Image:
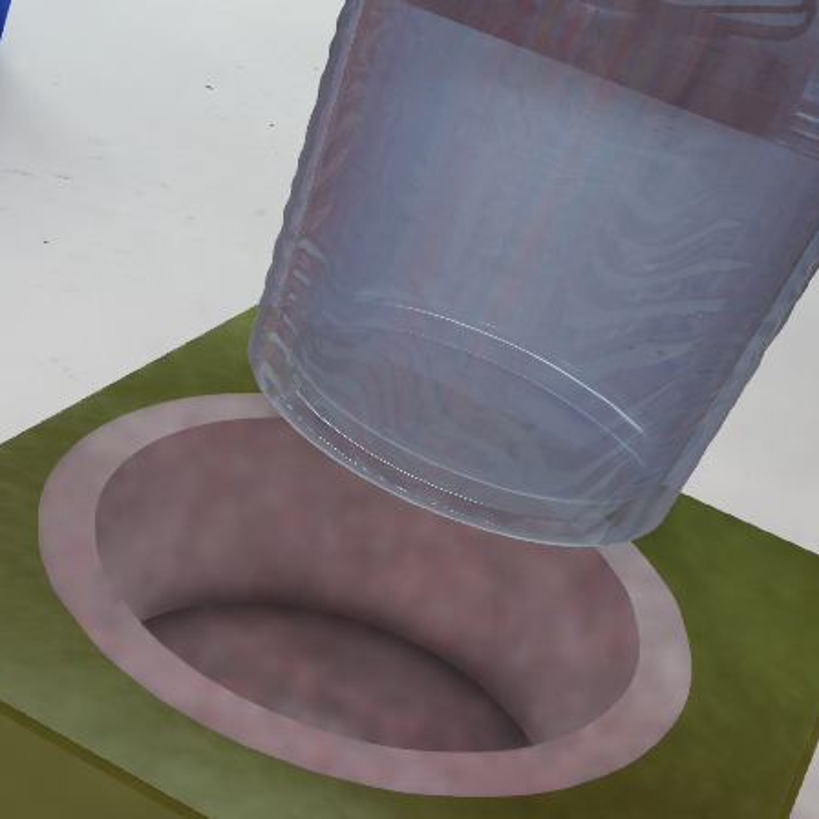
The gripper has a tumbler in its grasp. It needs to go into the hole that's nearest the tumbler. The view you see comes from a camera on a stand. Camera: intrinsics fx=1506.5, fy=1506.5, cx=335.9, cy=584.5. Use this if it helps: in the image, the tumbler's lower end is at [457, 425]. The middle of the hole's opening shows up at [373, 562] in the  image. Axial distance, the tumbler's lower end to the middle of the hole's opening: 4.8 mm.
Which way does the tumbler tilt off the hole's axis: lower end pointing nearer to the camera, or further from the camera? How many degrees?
nearer, 5°
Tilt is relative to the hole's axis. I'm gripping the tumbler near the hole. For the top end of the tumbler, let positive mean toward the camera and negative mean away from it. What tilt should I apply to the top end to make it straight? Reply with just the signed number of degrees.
5
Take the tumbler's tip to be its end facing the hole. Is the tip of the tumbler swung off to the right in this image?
No.
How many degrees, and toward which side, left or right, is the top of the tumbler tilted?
5 degrees, right
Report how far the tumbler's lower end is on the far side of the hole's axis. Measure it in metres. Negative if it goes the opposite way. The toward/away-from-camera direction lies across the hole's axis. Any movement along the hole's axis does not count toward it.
+0.036
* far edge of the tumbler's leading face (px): [476, 354]
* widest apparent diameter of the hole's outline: 563 px
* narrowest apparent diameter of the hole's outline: 302 px
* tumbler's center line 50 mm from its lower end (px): [595, 106]
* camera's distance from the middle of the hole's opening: 20.0 cm
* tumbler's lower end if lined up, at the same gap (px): [382, 532]
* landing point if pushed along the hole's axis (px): [448, 452]
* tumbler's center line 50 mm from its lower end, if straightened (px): [563, 101]
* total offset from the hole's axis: 0.037 m
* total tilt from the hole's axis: 7°
